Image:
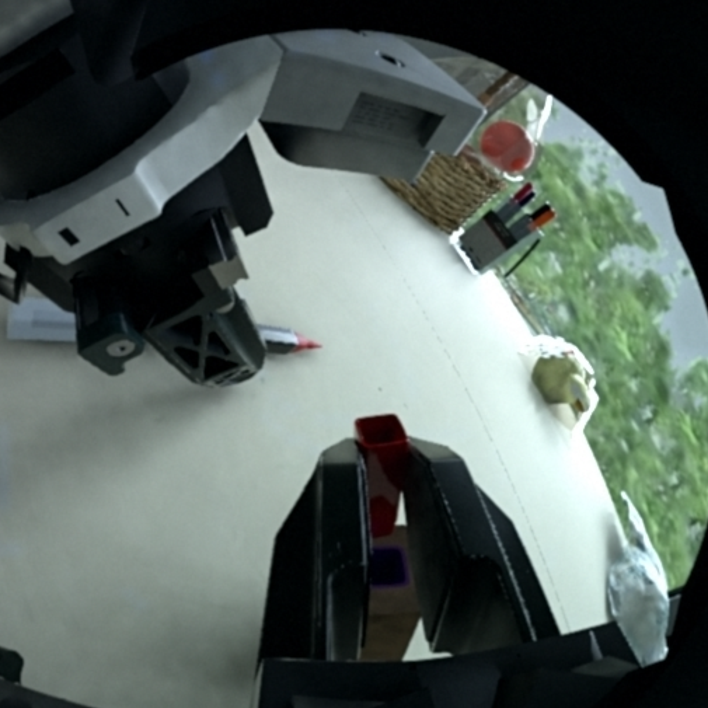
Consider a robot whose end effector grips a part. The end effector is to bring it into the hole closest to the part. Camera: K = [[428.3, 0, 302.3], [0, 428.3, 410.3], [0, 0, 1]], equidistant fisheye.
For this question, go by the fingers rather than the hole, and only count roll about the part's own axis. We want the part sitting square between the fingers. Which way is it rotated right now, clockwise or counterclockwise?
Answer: Right now it's rotated counterclockwise, by 9°.
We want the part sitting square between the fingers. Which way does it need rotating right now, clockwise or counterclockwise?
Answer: It needs rotating clockwise, by 9°.
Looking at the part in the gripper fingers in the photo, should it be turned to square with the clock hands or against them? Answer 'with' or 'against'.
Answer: with
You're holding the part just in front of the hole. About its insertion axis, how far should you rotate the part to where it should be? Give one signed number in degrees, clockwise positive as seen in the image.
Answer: +7°
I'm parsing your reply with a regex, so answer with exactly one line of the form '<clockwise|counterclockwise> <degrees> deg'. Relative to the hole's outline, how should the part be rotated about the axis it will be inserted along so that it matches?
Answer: clockwise 7 deg
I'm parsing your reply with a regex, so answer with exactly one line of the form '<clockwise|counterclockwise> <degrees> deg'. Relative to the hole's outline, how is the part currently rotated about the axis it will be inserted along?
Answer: counterclockwise 7 deg
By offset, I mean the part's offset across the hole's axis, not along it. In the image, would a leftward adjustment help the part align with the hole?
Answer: No
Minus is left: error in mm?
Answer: -4.4 mm
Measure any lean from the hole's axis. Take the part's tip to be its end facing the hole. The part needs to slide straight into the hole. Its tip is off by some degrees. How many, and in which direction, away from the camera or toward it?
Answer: 4 degrees, away from the camera.
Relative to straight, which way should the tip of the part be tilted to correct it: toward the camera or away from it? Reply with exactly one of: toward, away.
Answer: toward
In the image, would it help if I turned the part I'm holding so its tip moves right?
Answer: No
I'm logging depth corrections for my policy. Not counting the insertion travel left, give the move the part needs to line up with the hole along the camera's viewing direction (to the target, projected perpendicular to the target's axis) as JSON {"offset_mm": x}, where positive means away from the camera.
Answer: {"offset_mm": -9.0}
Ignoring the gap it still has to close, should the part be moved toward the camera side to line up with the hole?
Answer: Yes
